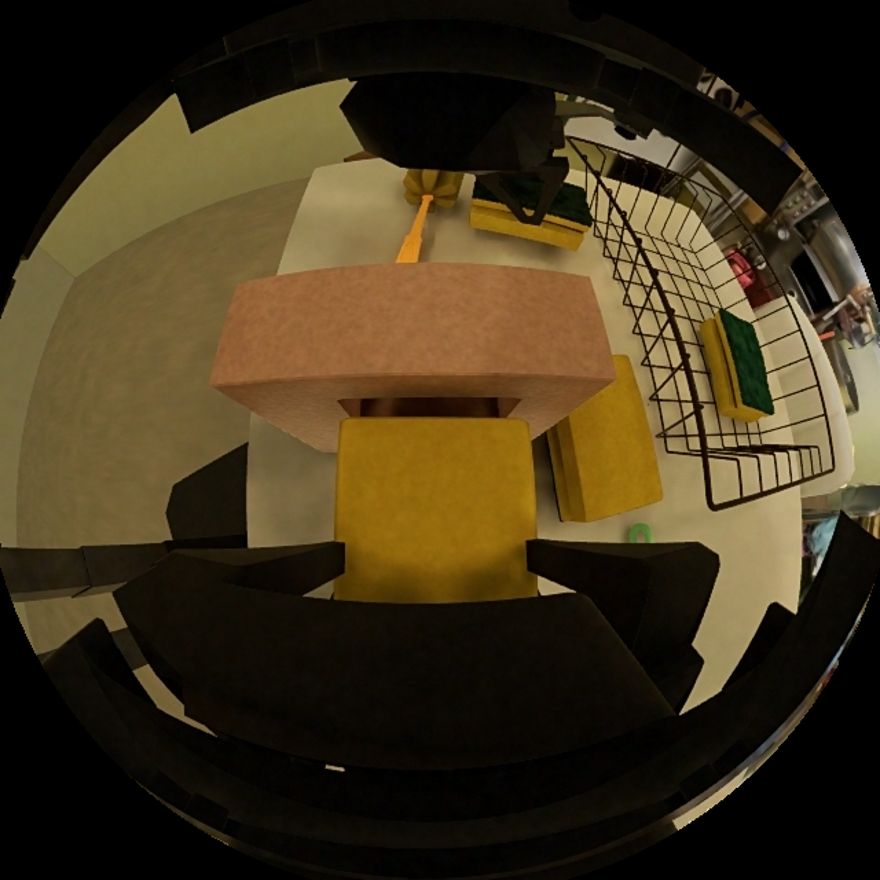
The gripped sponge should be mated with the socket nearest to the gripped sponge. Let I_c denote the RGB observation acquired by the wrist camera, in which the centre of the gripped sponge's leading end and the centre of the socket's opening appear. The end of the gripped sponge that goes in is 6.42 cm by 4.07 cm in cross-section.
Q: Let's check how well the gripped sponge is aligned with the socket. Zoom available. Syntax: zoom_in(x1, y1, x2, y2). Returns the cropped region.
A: zoom_in(260, 210, 660, 610)
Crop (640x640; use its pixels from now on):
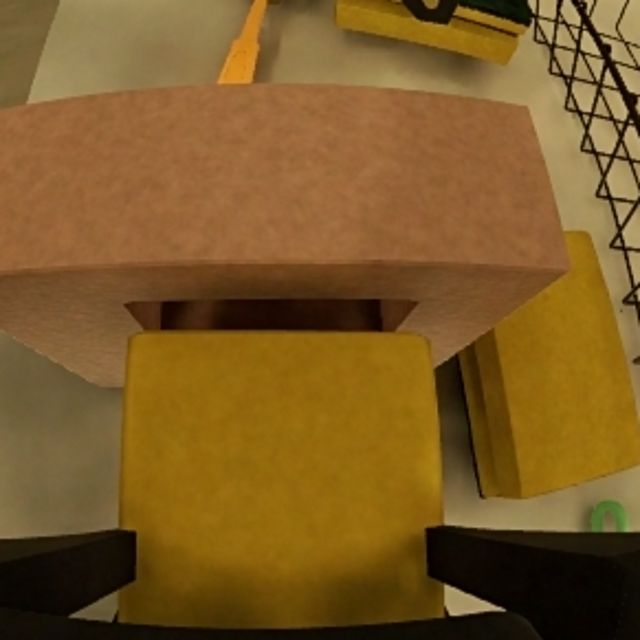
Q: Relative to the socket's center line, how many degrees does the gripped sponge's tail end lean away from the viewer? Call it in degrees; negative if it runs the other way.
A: -4
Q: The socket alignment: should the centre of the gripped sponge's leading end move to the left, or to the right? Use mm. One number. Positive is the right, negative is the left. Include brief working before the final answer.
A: Leading end at [278, 356], socket at [271, 327]
Gap along the axis ≈ 7.8 mm
Pushed straight in, it lands at [278, 325]
Its miss has a component of 7.0 px to the right
Scale that way ≈ 4.05 px/mm
Offset = 7.0 / 4.05 = 1.7 mm
Answer: -1.7
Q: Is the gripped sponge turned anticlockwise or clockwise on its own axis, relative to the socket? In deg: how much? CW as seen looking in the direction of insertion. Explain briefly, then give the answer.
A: Across its leading end, its midline runs from [150, 356] to [405, 356]
Matched to the socket, that would run from [150, 356] to [405, 356]
So it's rolled about 0°
Answer: 0°
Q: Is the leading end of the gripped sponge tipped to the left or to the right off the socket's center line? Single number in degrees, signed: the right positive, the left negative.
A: 1
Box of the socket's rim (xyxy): [120, 299, 421, 349]
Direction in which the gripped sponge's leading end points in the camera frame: [-0.01, -0.96, 0.29]
